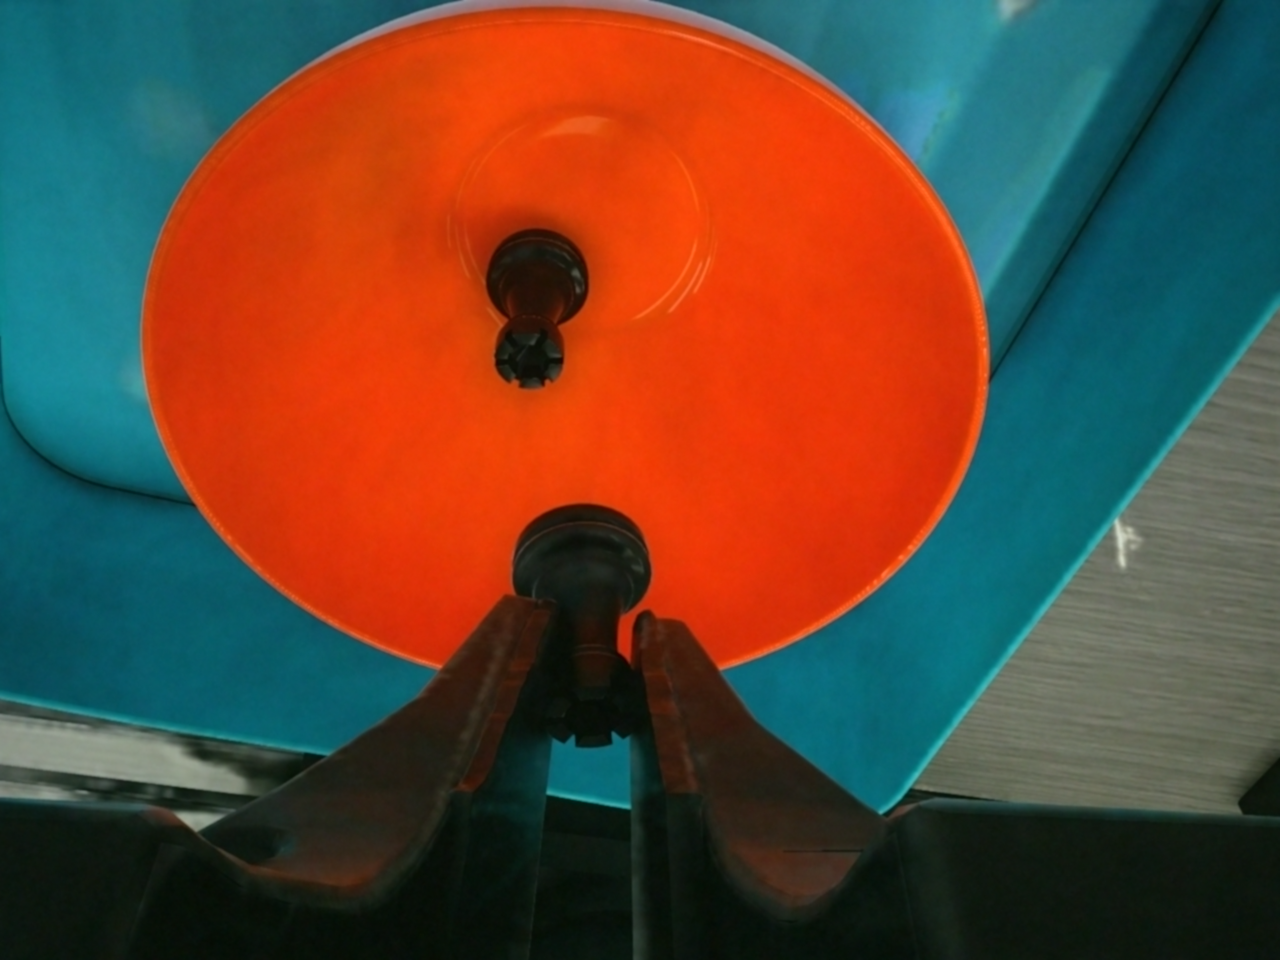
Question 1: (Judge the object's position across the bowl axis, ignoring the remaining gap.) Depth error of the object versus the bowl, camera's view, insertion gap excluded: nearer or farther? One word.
farther
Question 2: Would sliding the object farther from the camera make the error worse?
Yes
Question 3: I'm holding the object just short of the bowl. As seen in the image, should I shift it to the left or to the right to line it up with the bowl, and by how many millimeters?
To the left, 2.5 mm
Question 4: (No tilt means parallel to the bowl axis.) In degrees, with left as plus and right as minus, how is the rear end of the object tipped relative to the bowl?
-5°
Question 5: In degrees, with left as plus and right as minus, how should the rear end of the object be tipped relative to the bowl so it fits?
+5°
